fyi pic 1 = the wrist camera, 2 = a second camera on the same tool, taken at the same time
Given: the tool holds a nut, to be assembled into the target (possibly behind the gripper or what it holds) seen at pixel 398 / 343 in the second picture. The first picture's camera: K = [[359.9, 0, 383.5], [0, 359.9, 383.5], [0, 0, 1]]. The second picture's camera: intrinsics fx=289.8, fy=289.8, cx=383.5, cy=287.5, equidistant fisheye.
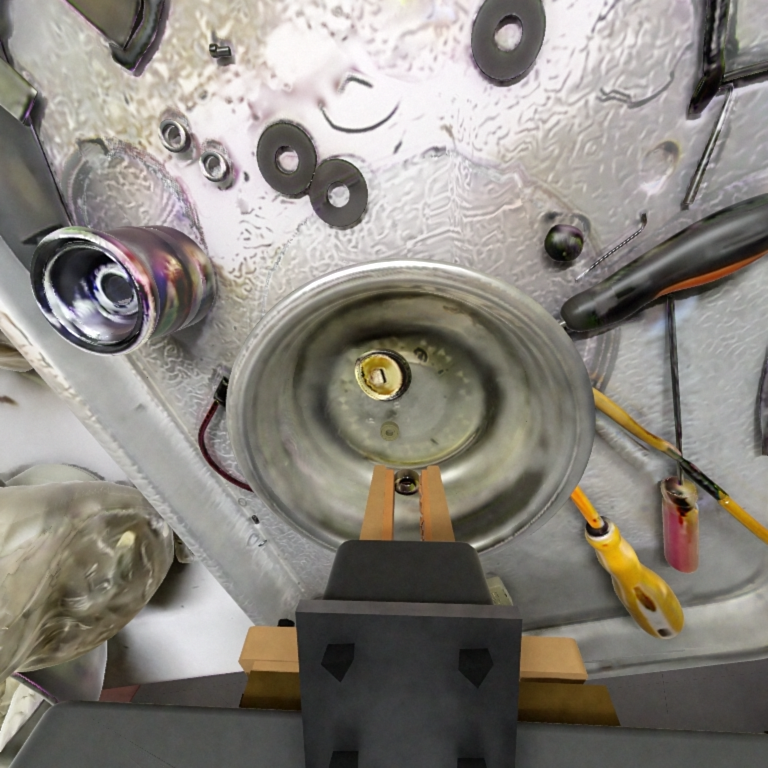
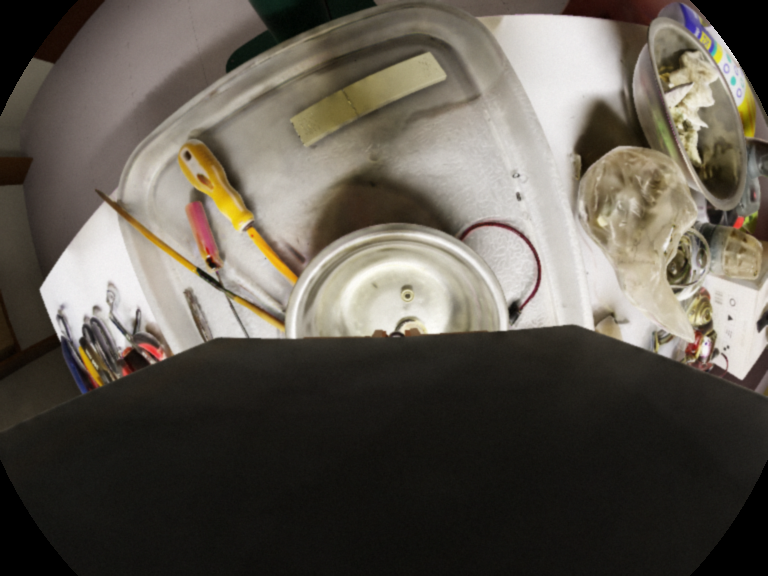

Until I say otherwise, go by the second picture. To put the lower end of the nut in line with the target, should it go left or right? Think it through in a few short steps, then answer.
Leading end at [396, 339], target at [398, 343]
Gap along the axis ≈ 9.4 mm
Pushed straight in, it lands at [396, 332]
Its miss has a component of 1.7 px left
Scale that way ≈ 1.66 px/mm
Offset = 1.7 / 1.66 = 1.0 mm
So: right
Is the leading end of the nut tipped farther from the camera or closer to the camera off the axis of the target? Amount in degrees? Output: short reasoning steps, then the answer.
Leading end at [396, 339]
10 mm back along its center line: [396, 344]
If it were straight, that would be at [397, 346]
The difference has a component of 2.5 px closer to the camera
At about 1.68 px/mm, that's 2.5 / 1.68 = 1.5 mm
Its back end leans asin(1.5 / 10) = 9° that way, so its leading end points farther from the camera
So: farther, 9°
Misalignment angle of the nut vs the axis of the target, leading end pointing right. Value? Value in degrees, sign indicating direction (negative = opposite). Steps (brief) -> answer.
Leading end at [396, 339]
10 mm back along its center line: [396, 344]
If it were straight, that would be at [397, 346]
The difference has a component of 0.2 px left
At about 1.87 px/mm, that's 0.2 / 1.87 = 0.1 mm
Its back end leans asin(0.1 / 10) = 1° that way, so its leading end points right
So: 1
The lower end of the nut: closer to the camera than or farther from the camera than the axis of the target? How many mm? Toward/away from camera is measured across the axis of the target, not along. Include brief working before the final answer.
The second picture: leading end at [396, 339], target at [398, 343]
The first picture: leading end at [406, 478], target at [403, 448]
Let g be the gap along the axis, d the offset away from the second picture's camera, and s the offset to the right in the second picture
s ≈ -1.0 mm
In the second picture it looks -2.4 mm out along the axis: 0.42 g + 0.91 d + 0.01 s = -2.4
In the first picture it looks 11.0 mm out along the axis: 0.58 g - 0.81 d + 0.07 s = 11.0
Solving: g = 9.4 mm, d = -7.0 mm
So: closer, 7.0 mm
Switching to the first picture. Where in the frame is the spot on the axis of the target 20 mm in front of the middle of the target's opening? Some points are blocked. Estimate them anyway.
[402, 482]
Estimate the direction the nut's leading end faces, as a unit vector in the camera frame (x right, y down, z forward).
[0.05, -0.56, 0.83]
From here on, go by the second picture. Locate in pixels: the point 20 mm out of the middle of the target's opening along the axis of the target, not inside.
[400, 358]
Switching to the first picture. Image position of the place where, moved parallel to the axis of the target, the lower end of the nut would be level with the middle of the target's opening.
[407, 462]
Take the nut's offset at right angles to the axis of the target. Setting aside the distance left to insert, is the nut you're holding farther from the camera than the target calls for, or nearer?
Farther
